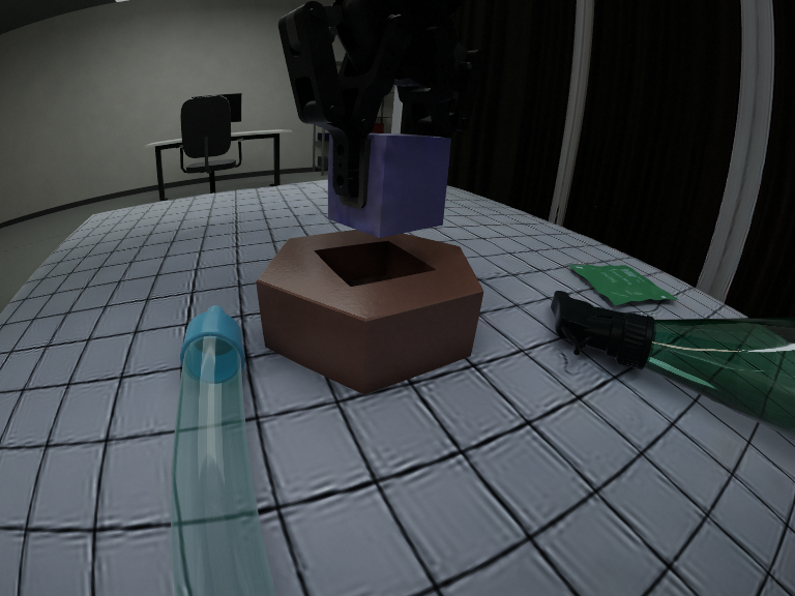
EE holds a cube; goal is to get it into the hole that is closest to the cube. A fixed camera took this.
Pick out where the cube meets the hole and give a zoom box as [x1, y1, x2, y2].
[230, 70, 470, 310]
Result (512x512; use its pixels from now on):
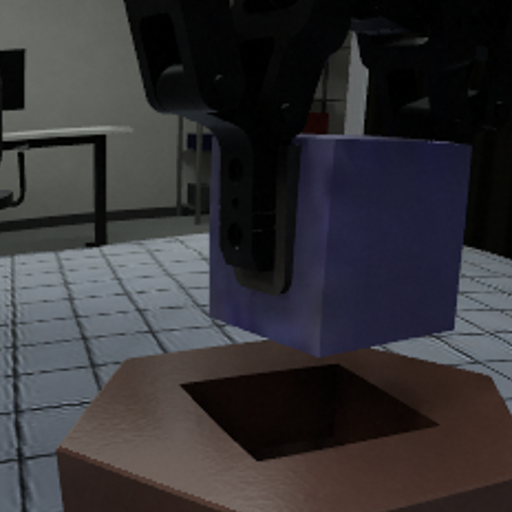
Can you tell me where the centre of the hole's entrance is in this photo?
(302, 403)
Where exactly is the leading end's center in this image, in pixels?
(329, 322)
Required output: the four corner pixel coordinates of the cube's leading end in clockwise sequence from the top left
(207, 317), (336, 296), (454, 330), (319, 357)
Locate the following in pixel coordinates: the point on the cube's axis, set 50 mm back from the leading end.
(334, 145)
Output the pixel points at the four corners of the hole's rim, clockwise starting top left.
(176, 384), (335, 361), (442, 426), (256, 462)
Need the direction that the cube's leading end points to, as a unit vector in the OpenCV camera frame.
[-0.04, 0.90, 0.44]
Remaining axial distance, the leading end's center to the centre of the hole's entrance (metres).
0.0214 m
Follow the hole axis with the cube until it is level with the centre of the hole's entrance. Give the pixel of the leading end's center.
(325, 392)
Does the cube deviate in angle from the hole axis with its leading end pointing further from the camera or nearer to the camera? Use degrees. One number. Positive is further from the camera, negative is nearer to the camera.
-2
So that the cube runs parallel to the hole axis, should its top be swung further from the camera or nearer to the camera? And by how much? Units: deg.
Nearer, 2°
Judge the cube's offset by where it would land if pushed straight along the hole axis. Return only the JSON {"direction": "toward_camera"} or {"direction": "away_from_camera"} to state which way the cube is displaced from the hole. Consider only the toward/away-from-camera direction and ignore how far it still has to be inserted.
{"direction": "away_from_camera"}
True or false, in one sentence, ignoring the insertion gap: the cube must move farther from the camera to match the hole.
False, it must not move farther from the camera.
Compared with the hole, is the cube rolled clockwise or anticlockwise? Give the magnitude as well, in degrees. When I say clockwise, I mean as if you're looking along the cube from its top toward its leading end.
Anticlockwise, 10°
